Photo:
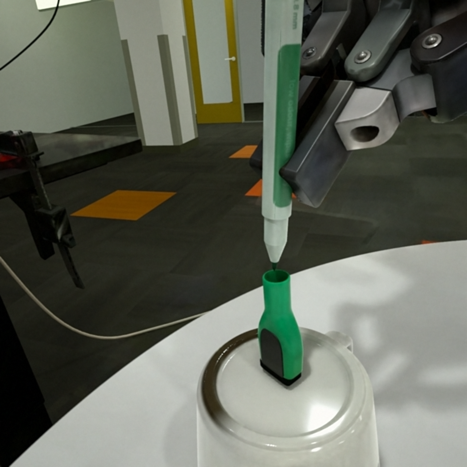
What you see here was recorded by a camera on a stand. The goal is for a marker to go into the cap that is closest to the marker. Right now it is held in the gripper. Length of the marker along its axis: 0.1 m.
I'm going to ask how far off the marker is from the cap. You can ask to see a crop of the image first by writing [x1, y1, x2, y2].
[220, 190, 330, 300]
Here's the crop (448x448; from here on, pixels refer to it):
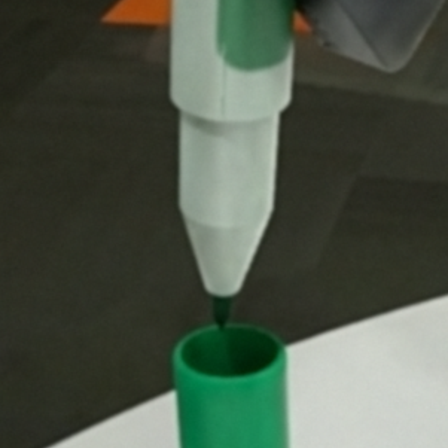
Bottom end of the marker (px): (220, 331)
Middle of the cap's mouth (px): (229, 351)
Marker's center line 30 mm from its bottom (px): (232, 42)
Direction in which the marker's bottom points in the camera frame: [0.02, 0.87, 0.49]
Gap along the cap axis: 1.9 mm
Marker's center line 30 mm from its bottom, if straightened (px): (204, 31)
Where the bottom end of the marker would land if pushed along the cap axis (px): (221, 349)
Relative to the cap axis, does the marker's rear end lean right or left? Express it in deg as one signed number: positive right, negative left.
4
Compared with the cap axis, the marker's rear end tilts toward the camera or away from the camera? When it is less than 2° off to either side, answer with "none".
Toward
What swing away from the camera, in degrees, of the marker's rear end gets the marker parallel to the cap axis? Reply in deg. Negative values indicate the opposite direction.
5
